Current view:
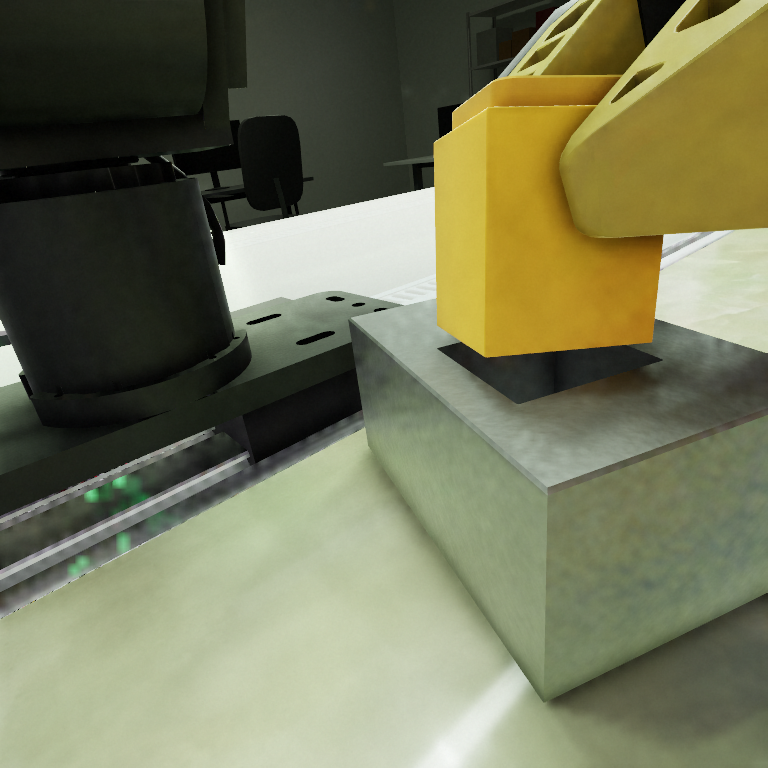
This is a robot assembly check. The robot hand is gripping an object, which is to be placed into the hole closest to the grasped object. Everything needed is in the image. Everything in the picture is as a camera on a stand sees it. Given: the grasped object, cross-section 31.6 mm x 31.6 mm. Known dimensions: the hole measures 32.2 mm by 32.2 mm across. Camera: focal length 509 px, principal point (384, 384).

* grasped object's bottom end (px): (531, 333)
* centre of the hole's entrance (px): (539, 353)
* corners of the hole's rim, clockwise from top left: (436, 348), (555, 317), (664, 360), (517, 404)
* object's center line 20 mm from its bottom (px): (535, 231)
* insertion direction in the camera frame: [0.12, 0.90, 0.42]
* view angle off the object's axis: 78.3 degrees
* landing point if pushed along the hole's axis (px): (531, 354)
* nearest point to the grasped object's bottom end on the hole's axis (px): (540, 332)
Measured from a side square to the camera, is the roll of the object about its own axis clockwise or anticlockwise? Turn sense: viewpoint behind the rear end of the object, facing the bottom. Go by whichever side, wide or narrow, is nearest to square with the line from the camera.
anticlockwise
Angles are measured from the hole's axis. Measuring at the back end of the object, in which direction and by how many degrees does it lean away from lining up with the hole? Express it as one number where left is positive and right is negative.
-1.8°
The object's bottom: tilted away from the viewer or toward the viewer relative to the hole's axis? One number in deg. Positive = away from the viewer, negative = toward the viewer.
-9.0
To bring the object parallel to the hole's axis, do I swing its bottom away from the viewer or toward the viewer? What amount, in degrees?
9.0 degrees away
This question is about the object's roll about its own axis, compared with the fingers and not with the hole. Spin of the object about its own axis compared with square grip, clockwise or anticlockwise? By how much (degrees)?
11.3 degrees clockwise
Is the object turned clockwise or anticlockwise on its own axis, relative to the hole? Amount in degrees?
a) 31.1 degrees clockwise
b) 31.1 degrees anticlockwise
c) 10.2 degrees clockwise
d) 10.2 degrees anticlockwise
c
